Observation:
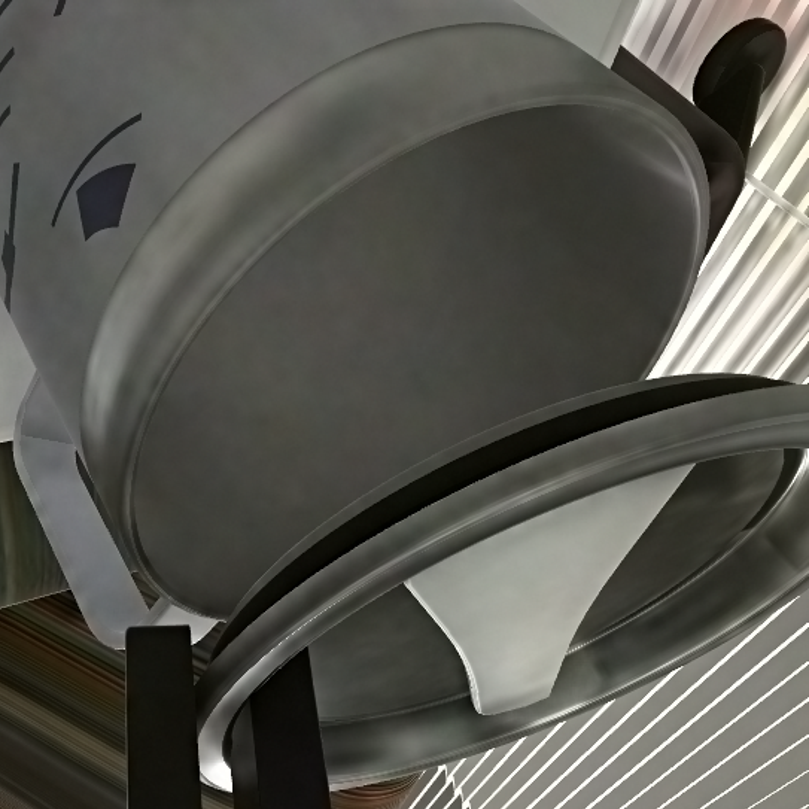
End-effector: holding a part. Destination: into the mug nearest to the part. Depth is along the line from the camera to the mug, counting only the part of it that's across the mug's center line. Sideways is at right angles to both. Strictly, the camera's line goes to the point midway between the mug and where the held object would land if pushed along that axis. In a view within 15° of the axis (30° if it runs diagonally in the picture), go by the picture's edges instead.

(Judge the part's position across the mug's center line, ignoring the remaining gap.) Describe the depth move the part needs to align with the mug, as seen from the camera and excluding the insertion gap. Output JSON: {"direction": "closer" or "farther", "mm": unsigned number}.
{"direction": "closer", "mm": 6.1}

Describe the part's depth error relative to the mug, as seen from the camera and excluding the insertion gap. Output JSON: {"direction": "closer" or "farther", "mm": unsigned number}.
{"direction": "farther", "mm": 6.1}

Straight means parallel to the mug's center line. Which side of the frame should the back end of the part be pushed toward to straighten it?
Right

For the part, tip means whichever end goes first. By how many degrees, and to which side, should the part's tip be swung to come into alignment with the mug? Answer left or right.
10 degrees, left

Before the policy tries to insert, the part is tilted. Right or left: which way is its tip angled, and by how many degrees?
Right, 10 degrees

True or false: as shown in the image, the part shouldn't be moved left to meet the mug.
True

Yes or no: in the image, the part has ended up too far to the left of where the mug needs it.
Yes
